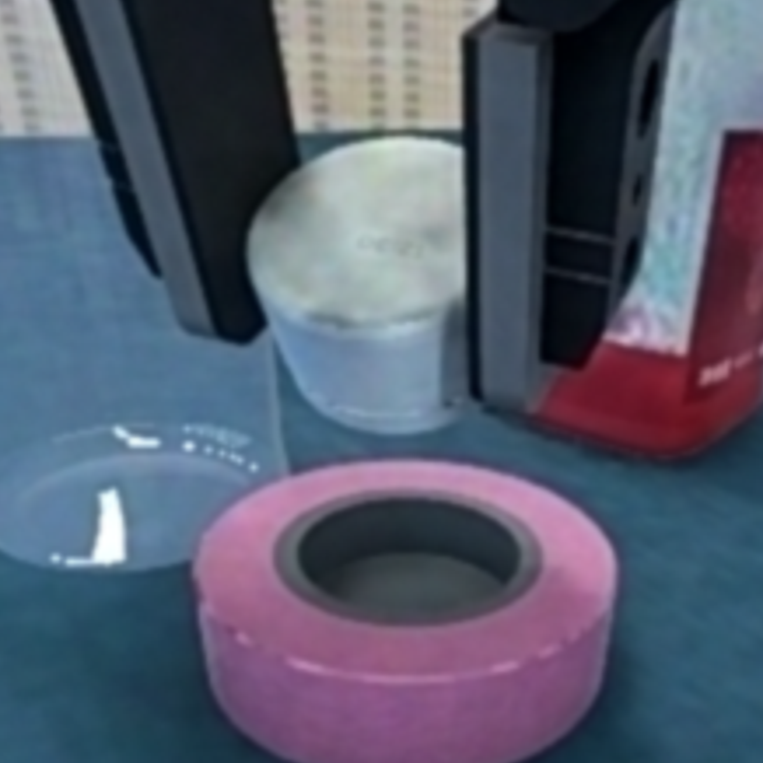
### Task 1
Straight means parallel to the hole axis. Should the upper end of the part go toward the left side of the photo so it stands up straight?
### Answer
No

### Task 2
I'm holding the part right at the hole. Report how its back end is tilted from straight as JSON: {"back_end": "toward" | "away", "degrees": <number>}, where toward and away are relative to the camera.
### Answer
{"back_end": "toward", "degrees": 28}
